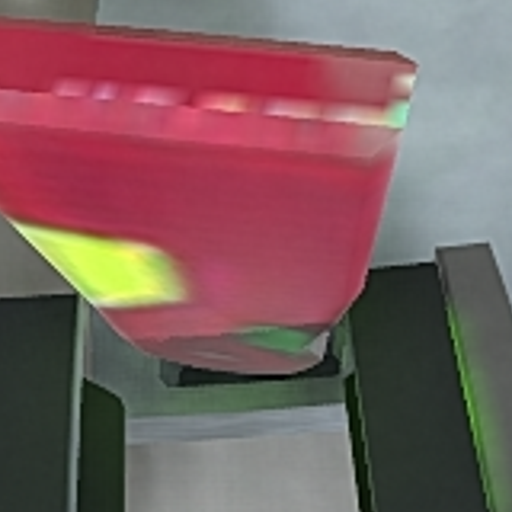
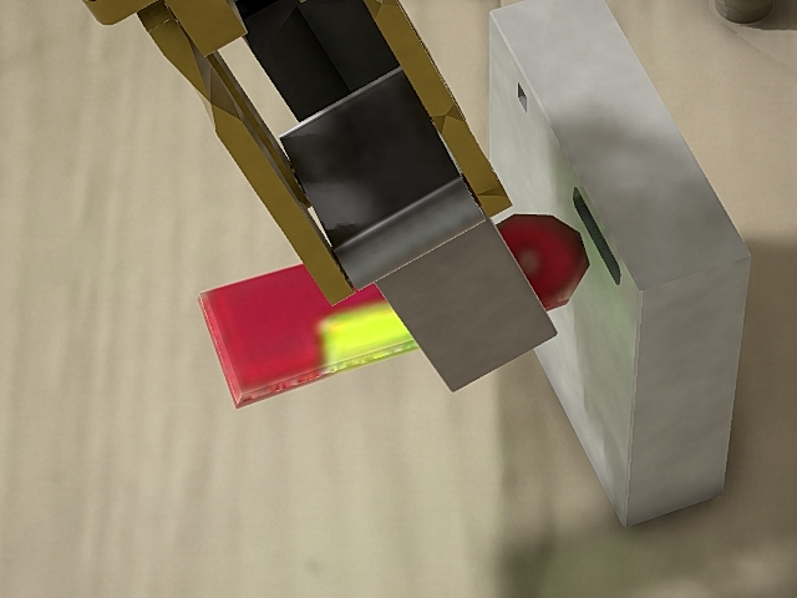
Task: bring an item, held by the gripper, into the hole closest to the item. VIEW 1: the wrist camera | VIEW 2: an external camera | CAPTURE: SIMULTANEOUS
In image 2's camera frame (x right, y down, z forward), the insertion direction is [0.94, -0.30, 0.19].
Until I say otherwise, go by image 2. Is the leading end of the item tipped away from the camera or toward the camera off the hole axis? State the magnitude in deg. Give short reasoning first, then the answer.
If it were straight, the item would be seen about 75° from end-on
It's seen about 72° from end-on
Its rear end leans 75 - 72 = 3° toward the camera, so its leading end points away from the camera
So: away, 3°
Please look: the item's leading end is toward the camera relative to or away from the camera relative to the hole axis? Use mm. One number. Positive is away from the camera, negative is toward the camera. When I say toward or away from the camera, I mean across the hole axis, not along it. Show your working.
Image 2: leading end at (584, 248), hole at (596, 235)
Image 1: leading end at (233, 353), hole at (252, 355)
Let g be the gap along the axis, d the offset away from image 2's camera, and s the offset downward in image 2
s ≈ 1.5 mm
In image 2 it looks 2.8 mm out along the axis: 0.96 g + 0.26 d = 2.8
In image 1 it looks -2.1 mm across the axis (right is positive): 0.69 d - 0.72 s = -2.1
Solving: g = 3.3 mm, d = -1.5 mm
So: -1.5
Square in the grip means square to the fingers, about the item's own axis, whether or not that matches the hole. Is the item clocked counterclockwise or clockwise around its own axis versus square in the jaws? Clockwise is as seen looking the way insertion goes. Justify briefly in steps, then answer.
Across its leading end, its midline runs from (574, 226) to (594, 270)
Square in the fingers, that would run from (574, 229) to (594, 267)
So it's rolled about 11° clockwise
So: clockwise
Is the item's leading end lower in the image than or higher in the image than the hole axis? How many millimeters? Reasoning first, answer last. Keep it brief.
Leading end at (584, 248), hole at (596, 235)
Gap along the axis ≈ 3.4 mm
Pushed straight in, it lands at (601, 243)
Its miss has a component of 8.3 px down in the image
Scale that way ≈ 5.41 px/mm
Offset = 8.3 / 5.41 = 1.5 mm
So: lower, 1.5 mm
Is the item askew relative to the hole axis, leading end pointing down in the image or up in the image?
down
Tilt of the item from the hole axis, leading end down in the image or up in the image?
down
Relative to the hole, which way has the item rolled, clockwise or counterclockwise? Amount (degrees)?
clockwise, 10°
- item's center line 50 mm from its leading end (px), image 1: (180, 221)
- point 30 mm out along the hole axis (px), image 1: (236, 280)
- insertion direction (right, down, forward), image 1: [-0.02, 0.44, 0.90]
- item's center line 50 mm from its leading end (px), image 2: (329, 320)
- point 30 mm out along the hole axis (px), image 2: (445, 283)
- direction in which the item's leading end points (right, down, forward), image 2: [0.93, -0.26, 0.24]
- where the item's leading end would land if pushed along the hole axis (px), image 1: (235, 359)
